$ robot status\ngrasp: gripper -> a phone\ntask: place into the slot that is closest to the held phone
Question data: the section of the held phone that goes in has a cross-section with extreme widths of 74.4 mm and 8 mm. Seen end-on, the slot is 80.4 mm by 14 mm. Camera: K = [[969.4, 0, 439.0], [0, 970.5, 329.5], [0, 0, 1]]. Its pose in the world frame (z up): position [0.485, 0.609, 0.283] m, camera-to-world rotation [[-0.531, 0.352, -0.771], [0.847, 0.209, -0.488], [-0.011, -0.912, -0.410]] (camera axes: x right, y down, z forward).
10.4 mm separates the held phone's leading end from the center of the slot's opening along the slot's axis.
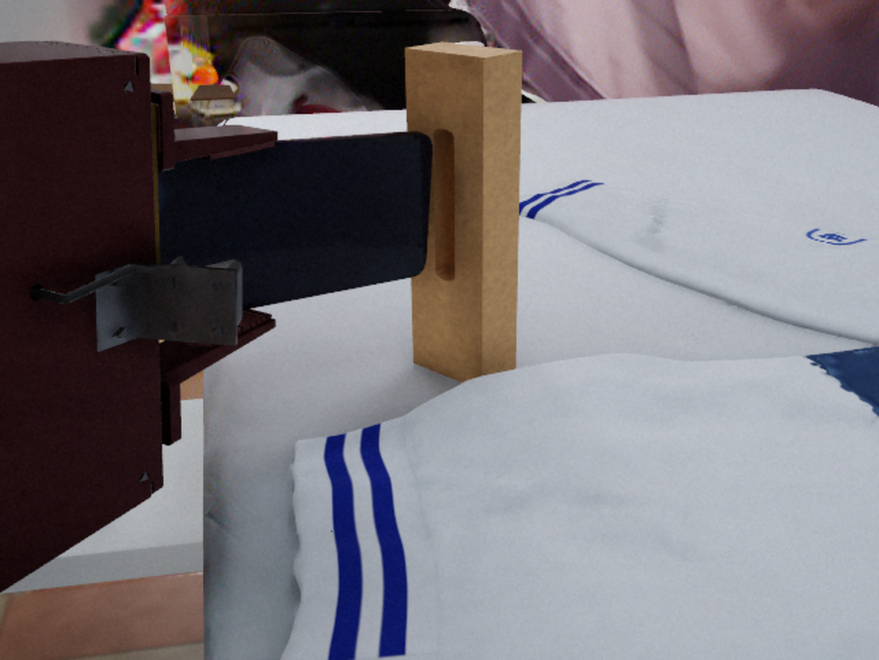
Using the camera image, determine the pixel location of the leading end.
(426, 203)

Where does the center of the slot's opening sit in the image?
(444, 207)

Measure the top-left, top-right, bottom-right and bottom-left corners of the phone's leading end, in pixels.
(426, 137), (435, 139), (427, 268), (419, 265)

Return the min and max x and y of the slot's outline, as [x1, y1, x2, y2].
[433, 128, 455, 281]

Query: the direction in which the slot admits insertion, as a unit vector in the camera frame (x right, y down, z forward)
[0.68, -0.31, 0.67]

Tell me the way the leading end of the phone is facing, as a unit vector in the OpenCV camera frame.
[0.75, -0.18, 0.64]

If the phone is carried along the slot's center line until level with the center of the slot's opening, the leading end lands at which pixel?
(440, 199)

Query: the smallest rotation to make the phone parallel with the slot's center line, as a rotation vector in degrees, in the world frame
[1, 6, 6]

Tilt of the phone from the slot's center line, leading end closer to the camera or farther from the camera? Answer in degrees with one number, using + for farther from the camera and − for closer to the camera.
-3

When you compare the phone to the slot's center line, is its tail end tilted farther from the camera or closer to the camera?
farther

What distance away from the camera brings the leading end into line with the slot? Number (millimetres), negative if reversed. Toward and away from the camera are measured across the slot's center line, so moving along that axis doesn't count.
-1

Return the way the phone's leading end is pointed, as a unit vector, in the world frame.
[-0.95, 0.28, -0.10]

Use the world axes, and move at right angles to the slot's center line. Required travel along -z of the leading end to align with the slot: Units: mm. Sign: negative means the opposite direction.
4

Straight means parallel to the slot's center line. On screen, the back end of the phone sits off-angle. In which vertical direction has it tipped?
Up

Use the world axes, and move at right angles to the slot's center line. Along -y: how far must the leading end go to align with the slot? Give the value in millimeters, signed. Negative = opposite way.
-2

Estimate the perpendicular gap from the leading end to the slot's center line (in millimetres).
4 mm
